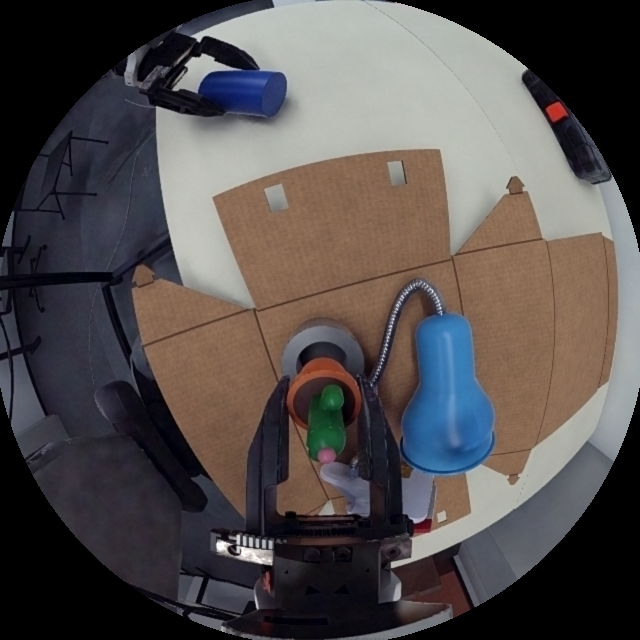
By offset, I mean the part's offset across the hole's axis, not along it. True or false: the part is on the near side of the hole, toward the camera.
True
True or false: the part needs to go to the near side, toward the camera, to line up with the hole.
False
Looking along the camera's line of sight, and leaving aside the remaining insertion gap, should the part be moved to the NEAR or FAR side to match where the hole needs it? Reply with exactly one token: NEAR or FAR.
FAR
